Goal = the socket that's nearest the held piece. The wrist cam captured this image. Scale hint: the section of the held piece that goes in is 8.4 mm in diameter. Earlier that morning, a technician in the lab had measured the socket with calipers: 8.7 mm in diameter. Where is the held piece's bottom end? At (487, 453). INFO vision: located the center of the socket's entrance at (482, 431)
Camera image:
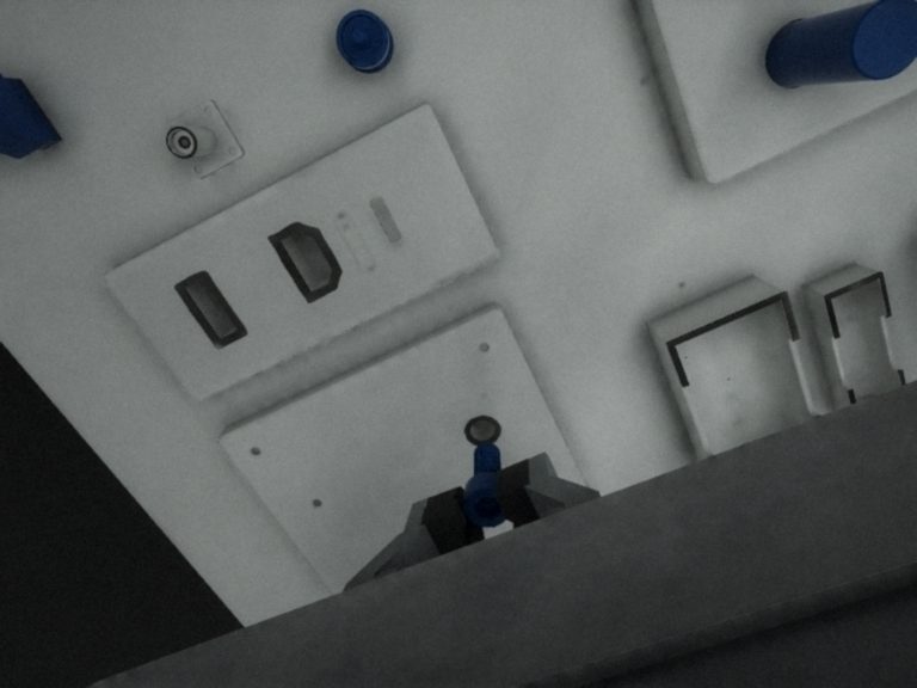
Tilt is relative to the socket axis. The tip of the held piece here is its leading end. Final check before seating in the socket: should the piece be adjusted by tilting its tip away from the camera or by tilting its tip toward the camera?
It should be adjusted by tilting its tip 2° toward the camera.
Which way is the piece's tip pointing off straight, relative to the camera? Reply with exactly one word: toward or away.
away
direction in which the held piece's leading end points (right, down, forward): [0.05, -0.34, 0.94]
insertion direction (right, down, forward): [-0.02, -0.37, 0.93]
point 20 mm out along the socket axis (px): (486, 462)
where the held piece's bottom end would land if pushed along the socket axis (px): (482, 419)
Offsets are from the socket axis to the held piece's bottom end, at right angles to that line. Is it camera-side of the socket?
Yes.
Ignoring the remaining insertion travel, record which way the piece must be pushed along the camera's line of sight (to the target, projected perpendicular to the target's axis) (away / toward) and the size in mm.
Away, 4.8 mm
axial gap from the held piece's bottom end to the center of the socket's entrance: 22.1 mm
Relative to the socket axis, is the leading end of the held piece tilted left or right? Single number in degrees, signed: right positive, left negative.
4
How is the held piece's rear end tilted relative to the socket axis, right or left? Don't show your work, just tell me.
left
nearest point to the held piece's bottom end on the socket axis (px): (486, 466)
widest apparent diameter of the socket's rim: 25 px
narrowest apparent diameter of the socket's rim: 21 px
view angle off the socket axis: 31 degrees
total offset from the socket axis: 4.9 mm
